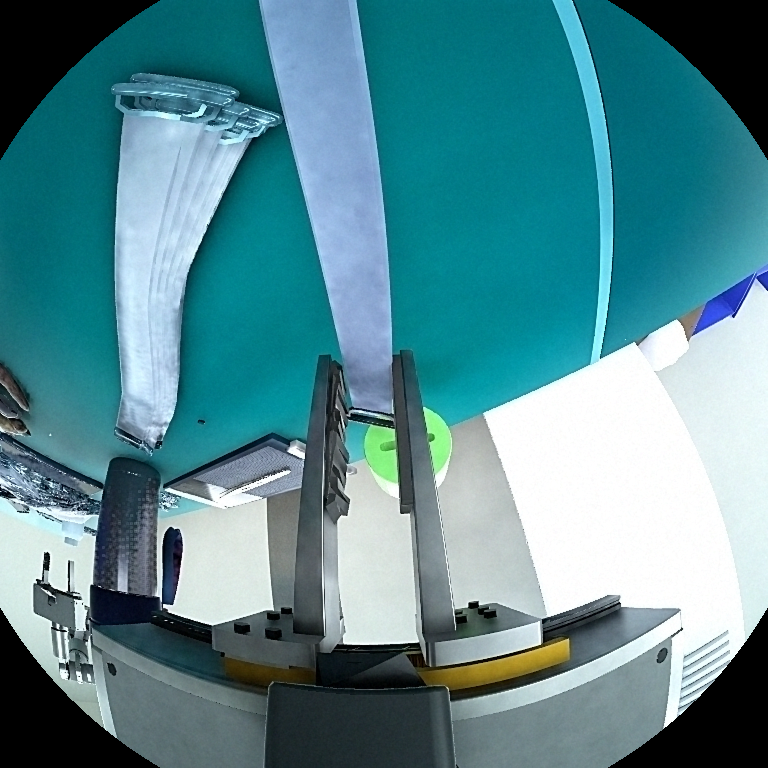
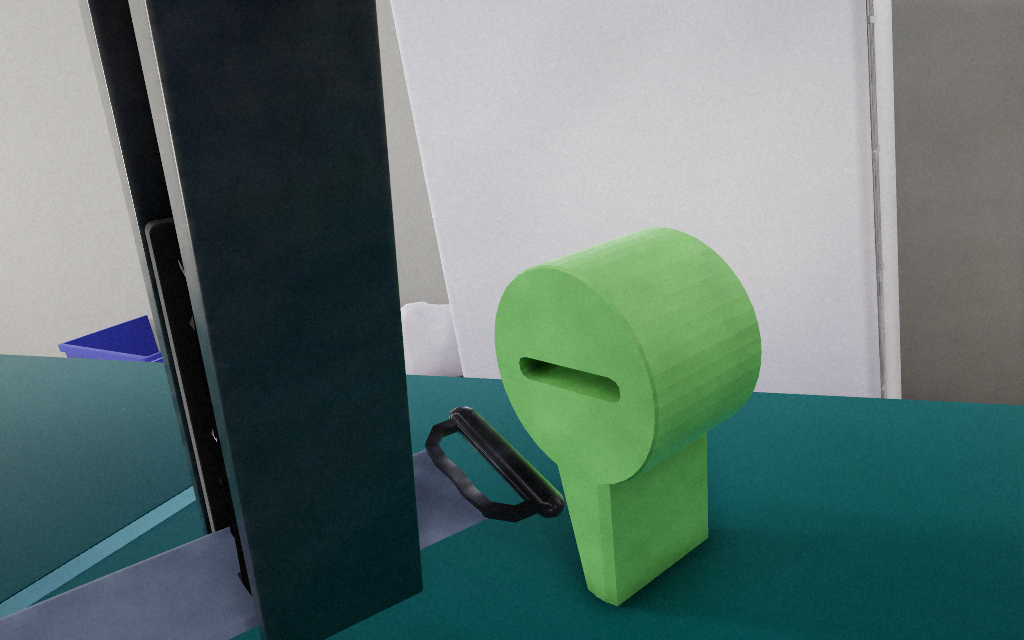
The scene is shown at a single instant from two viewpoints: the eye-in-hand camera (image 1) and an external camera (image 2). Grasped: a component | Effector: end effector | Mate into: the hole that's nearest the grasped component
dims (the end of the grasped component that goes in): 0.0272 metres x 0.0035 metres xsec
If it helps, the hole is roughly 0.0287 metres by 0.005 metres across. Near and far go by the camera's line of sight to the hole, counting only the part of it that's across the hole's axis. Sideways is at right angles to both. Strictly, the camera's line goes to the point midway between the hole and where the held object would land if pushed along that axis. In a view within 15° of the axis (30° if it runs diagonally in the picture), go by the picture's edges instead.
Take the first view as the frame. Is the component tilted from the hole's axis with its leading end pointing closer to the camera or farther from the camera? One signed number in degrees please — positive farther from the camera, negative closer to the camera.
1
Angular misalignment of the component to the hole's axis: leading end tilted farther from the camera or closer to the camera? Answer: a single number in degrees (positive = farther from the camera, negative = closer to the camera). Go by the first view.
1
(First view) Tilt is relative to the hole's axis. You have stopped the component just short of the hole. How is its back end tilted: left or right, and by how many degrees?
Right, 2°
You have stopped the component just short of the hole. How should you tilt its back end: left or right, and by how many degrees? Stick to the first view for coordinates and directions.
Left, 2°
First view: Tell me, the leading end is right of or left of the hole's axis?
left
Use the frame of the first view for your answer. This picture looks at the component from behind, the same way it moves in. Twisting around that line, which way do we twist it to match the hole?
Counterclockwise.
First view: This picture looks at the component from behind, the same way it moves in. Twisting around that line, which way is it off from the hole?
Clockwise.
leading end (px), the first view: (373, 423)
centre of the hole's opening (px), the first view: (407, 442)
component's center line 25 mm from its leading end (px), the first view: (365, 393)
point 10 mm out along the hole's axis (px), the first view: (406, 433)
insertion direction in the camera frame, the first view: [0.11, 0.57, 0.81]
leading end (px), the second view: (515, 453)
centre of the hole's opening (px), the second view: (566, 378)
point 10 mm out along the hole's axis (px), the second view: (527, 396)
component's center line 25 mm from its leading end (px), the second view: (378, 519)
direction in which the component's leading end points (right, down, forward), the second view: [0.79, -0.28, 0.55]
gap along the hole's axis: 24.7 mm
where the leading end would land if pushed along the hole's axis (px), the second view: (619, 397)
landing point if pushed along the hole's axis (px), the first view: (379, 445)
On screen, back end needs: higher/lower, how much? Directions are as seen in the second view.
Lower, 2°
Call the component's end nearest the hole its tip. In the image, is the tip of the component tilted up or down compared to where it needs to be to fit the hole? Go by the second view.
down
